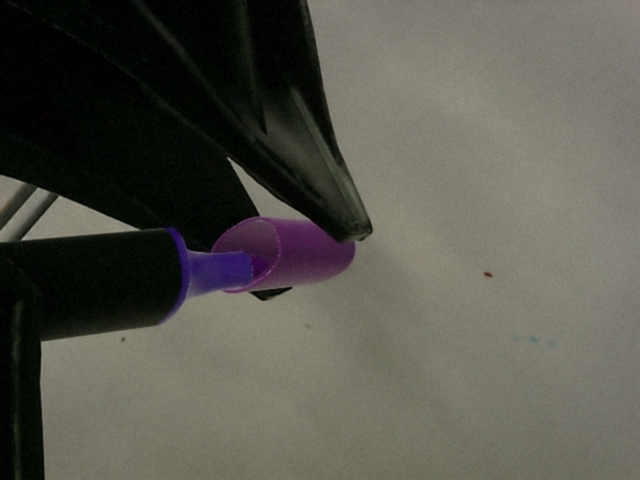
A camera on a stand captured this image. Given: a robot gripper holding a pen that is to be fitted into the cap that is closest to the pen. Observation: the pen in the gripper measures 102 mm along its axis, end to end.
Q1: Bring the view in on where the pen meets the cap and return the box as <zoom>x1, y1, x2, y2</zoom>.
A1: <zoom>110, 120, 400, 410</zoom>
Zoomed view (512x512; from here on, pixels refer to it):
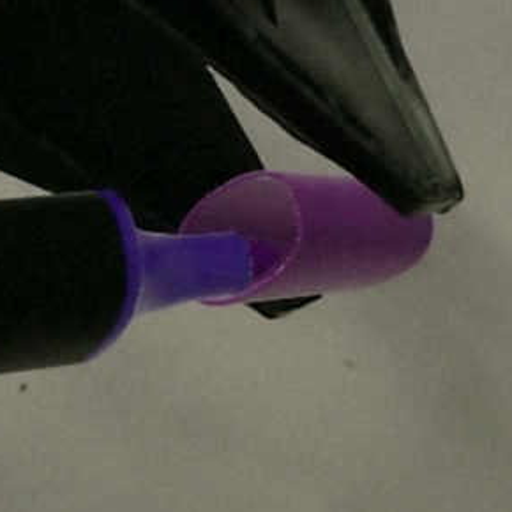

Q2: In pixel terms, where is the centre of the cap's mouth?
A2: [234, 240]

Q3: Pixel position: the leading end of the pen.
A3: [280, 258]

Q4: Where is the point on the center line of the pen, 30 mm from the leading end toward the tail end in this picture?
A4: [57, 284]

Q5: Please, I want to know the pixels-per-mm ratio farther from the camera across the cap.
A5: 4.8

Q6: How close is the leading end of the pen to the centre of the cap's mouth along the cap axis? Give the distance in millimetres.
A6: 3 mm

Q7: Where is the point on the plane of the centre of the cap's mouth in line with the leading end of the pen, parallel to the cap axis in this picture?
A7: [296, 257]

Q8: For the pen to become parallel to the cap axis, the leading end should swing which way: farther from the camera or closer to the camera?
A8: Farther

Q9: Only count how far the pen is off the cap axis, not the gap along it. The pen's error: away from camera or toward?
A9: Toward the camera.

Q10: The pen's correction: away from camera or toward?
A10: Away from the camera.

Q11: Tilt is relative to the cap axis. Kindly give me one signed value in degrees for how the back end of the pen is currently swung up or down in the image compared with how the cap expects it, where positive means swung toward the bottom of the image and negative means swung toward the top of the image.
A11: +3°

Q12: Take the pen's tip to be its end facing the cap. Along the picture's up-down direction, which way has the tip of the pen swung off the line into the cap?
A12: Upward
